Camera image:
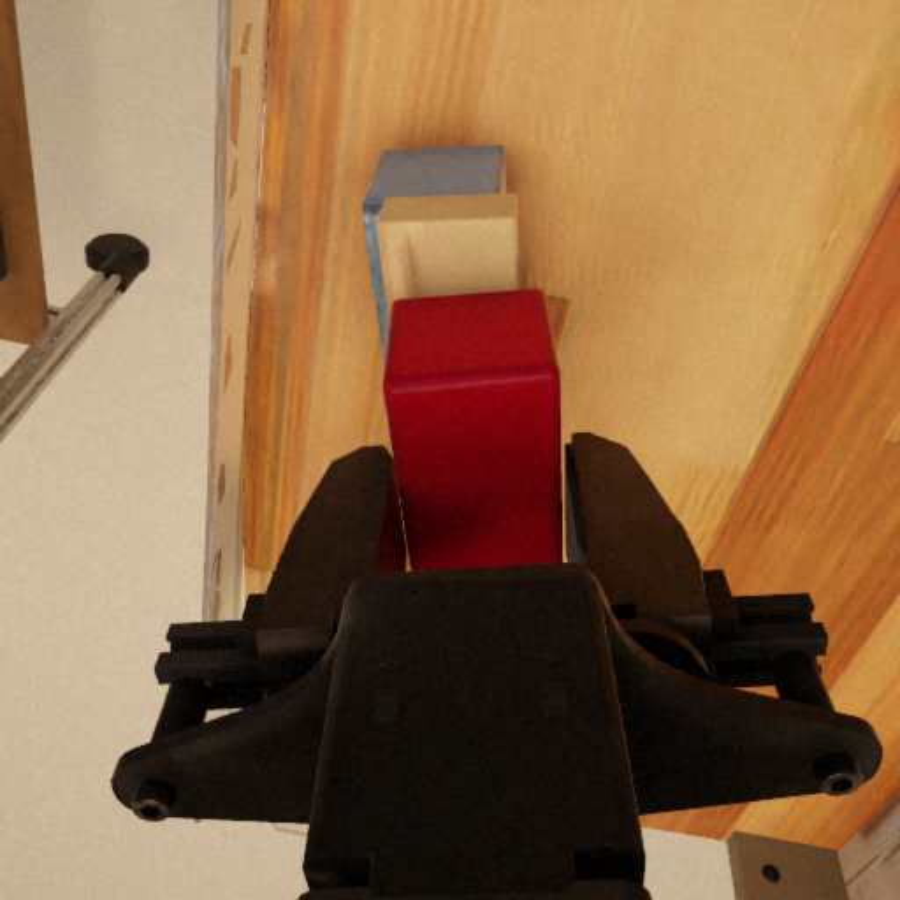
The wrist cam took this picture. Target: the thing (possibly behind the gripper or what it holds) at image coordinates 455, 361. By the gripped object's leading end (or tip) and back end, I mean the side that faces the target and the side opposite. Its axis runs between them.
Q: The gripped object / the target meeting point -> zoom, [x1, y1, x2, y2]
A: [160, 30, 690, 560]
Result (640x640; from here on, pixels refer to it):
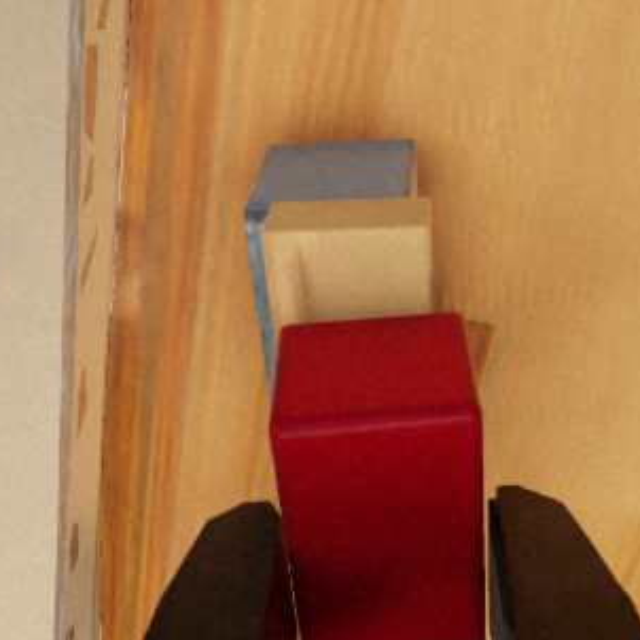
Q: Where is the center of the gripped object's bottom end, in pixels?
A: (383, 472)
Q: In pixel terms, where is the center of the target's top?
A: (356, 399)
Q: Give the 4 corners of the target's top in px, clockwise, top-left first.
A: (257, 231), (429, 226), (438, 539), (296, 538)
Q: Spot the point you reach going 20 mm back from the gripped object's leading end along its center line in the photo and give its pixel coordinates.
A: (386, 544)
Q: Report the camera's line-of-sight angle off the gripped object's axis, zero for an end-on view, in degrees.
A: 34.6
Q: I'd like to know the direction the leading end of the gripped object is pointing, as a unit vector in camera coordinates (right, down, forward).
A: [0.00, -0.59, 0.81]
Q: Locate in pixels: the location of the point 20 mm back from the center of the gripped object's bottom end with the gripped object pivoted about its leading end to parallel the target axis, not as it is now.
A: (374, 546)
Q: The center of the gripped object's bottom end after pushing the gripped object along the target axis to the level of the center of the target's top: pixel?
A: (384, 466)
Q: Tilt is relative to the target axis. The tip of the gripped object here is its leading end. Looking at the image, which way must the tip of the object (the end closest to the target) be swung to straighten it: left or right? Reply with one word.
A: right
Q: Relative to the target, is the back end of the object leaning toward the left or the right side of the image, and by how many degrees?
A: Toward the right side, 5.4 degrees
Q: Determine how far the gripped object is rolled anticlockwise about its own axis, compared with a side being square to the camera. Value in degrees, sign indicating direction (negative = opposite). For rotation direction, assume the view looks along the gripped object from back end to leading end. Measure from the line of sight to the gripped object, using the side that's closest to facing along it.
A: 1.7
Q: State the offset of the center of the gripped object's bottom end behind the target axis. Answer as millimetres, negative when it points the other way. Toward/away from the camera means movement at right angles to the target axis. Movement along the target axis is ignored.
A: 13
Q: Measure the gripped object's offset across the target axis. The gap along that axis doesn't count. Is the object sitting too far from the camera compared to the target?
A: Yes
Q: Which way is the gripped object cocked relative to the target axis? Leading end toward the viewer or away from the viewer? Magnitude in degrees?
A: 1.7° away
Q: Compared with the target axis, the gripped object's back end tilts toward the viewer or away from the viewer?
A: toward
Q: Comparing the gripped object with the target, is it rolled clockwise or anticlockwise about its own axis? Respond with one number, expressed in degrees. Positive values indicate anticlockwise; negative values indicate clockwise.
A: 1.0
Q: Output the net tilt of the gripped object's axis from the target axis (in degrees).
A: 5.6
